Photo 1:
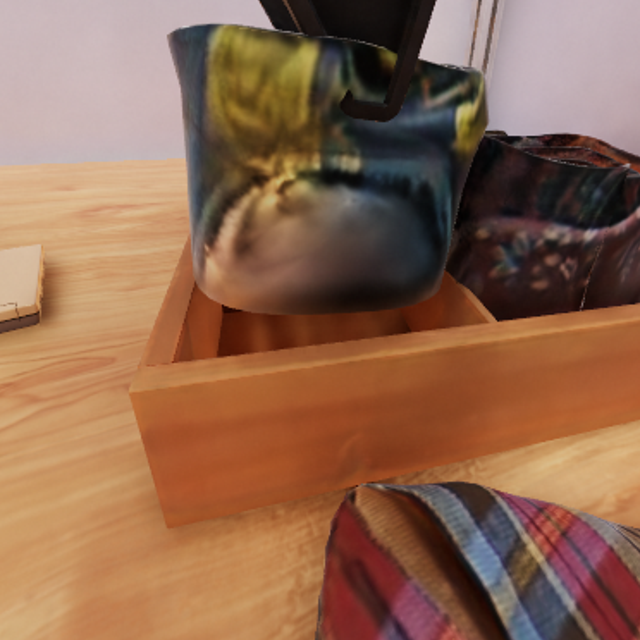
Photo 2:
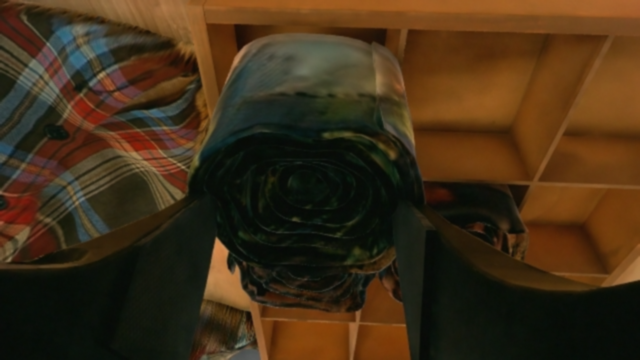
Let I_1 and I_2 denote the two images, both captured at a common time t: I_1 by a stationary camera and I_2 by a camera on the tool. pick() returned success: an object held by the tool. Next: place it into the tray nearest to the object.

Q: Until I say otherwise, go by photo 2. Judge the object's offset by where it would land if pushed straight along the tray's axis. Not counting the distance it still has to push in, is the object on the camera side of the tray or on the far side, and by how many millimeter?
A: On the camera side, 1.7 mm.
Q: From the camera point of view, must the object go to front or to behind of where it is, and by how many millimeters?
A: To behind, 1.7 mm
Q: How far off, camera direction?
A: 1.7 mm too close to the camera.
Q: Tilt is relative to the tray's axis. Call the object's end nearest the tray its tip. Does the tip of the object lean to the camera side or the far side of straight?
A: It leans to the camera side, by 4°.
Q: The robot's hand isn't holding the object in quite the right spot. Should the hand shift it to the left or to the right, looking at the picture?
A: It should shift it to the left.
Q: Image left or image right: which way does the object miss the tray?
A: Image right
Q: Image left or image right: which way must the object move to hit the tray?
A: Image left
